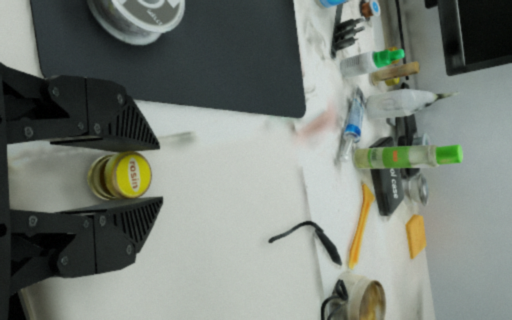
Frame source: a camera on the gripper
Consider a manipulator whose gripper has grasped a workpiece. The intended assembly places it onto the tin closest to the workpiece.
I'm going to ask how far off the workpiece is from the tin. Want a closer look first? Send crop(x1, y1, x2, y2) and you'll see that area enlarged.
crop(70, 110, 170, 210)
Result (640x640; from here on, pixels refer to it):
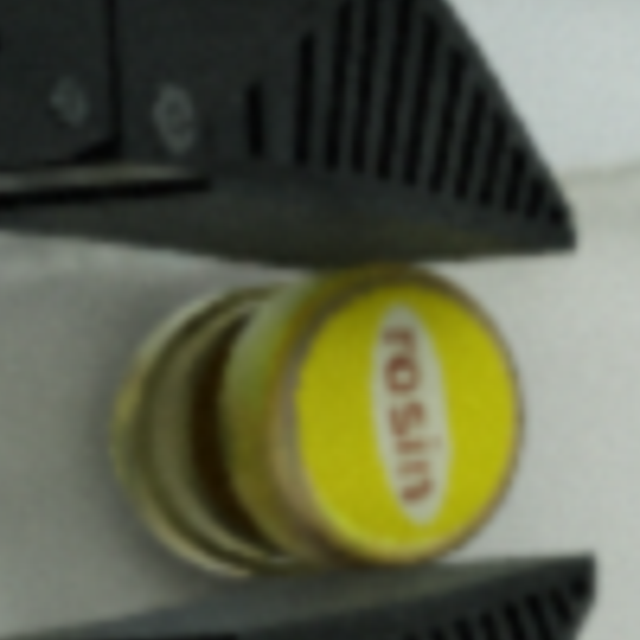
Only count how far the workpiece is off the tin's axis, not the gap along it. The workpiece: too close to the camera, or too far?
Too far
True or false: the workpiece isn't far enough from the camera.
False
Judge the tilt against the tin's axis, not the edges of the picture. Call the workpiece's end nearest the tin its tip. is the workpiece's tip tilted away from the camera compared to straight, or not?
no
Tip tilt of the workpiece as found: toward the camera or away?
As found, the tip is tilted 14° toward the camera.
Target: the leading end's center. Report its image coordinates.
[356, 418]
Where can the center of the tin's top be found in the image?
[315, 427]
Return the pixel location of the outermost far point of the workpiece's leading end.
[478, 410]
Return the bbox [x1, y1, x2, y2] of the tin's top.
[176, 294, 443, 561]
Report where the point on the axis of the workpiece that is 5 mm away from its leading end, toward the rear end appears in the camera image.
[389, 416]
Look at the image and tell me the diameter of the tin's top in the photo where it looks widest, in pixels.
270
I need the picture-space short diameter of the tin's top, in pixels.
263
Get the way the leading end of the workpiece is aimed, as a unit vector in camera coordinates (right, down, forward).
[-0.85, 0.08, 0.52]
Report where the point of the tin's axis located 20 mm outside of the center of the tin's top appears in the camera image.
[403, 421]
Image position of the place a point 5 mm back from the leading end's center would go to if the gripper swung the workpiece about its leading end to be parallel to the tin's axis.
[378, 417]
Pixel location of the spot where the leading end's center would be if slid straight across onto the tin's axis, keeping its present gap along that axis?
[334, 426]
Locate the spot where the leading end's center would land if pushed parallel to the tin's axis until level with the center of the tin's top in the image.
[338, 420]
